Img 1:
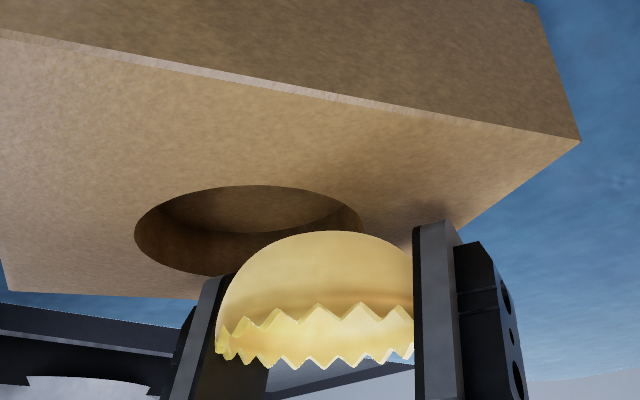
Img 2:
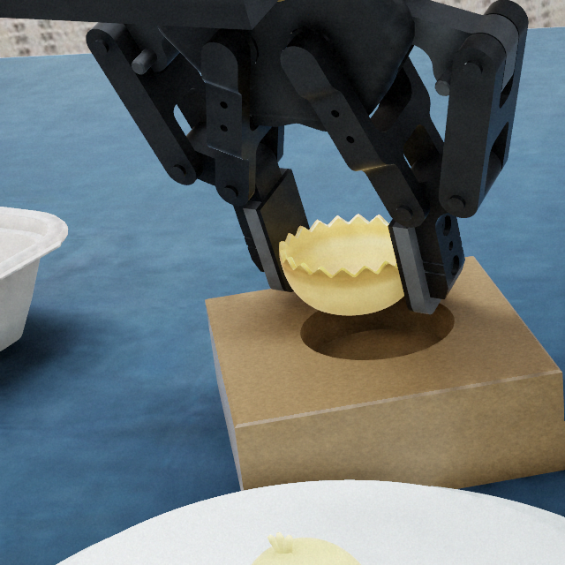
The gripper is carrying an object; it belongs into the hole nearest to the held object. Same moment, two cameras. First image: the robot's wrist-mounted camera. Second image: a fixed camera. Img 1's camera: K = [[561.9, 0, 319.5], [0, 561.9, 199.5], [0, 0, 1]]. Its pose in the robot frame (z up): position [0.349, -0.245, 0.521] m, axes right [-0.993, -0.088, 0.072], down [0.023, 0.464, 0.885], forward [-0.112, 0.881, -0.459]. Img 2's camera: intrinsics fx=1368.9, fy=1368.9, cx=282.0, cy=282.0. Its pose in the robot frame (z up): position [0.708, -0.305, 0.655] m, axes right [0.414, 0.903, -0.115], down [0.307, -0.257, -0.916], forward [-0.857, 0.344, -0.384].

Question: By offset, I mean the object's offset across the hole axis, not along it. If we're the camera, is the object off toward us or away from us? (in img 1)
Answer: away from us
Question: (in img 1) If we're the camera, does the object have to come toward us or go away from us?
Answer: toward us
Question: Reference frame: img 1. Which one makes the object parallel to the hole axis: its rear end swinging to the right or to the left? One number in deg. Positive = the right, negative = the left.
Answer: 1.6
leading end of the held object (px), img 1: (325, 251)
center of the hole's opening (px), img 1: (251, 239)
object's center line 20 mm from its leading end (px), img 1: (330, 342)
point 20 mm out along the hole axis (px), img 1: (253, 330)
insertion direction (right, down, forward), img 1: [-0.07, -0.89, 0.46]
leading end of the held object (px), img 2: (355, 300)
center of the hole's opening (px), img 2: (376, 325)
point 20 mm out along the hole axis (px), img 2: (371, 267)
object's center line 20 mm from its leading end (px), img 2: (350, 244)
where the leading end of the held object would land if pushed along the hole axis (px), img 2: (356, 308)
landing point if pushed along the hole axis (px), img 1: (324, 239)
